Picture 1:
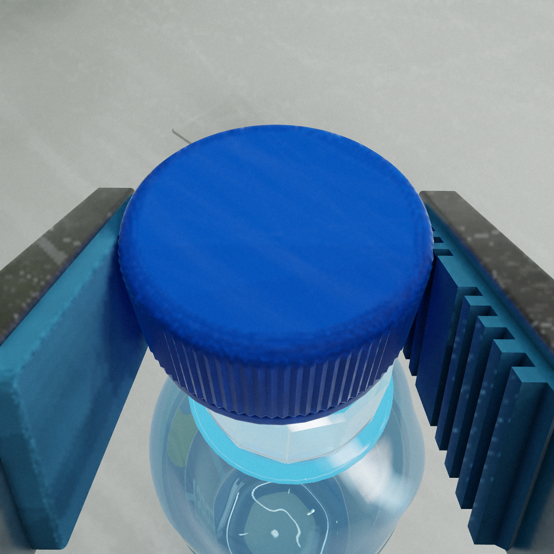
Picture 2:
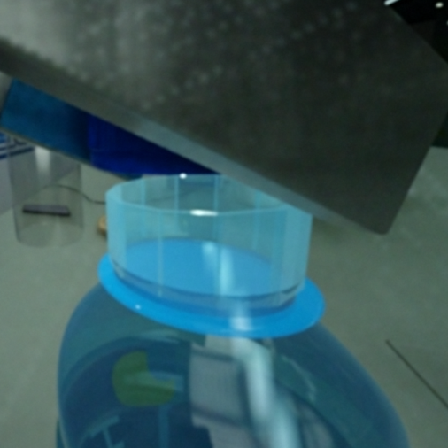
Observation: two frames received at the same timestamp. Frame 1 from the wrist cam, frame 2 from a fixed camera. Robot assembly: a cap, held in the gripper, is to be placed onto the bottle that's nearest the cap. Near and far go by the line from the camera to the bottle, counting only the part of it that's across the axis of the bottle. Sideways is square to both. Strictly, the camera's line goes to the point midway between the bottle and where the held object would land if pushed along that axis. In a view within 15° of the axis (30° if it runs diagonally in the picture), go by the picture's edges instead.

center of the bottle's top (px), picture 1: (294, 327)
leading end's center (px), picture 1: (275, 304)
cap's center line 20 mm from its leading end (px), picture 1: (276, 218)
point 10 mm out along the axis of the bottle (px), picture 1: (296, 295)
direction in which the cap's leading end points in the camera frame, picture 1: [0.00, 0.60, 0.80]
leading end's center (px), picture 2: (185, 161)
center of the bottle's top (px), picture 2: (193, 190)
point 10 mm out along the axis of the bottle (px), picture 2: (194, 144)
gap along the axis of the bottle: 6 mm
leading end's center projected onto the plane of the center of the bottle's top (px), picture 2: (184, 187)
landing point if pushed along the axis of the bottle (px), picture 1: (275, 323)

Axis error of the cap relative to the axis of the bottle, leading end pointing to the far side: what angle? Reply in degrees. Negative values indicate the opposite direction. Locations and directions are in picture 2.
-1.1

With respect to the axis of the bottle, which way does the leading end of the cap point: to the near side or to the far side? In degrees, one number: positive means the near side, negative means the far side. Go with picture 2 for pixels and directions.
+1.1

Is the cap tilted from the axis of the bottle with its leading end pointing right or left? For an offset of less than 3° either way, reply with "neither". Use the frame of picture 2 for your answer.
neither

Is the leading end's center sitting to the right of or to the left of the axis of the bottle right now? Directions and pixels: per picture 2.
left

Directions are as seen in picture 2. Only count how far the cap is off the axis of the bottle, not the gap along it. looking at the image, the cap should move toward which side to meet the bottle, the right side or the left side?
the right side

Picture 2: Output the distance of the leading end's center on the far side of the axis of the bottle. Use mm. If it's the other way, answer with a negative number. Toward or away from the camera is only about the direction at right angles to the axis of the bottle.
+3

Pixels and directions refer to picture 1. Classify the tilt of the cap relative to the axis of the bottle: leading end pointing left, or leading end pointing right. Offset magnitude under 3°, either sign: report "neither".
neither

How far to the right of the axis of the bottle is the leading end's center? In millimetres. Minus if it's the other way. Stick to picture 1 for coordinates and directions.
-3
